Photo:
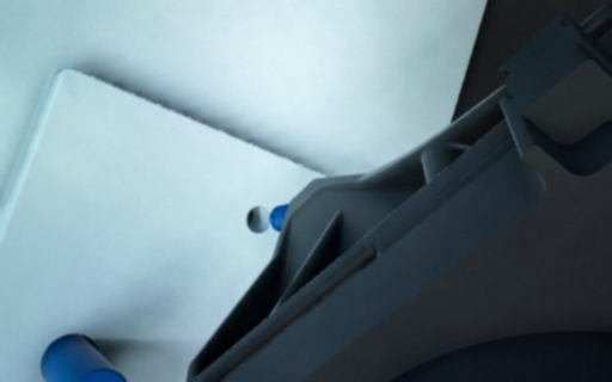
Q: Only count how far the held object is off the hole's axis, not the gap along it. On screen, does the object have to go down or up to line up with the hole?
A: Down
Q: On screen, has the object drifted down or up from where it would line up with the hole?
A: Up
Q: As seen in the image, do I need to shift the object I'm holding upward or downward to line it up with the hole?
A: downward
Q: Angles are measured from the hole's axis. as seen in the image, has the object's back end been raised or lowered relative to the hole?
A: it's been raised.
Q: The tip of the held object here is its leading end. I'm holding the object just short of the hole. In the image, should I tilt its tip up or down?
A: Up
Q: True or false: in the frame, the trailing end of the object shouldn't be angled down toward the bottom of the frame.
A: False
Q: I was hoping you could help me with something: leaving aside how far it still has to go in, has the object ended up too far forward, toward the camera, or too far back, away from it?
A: forward
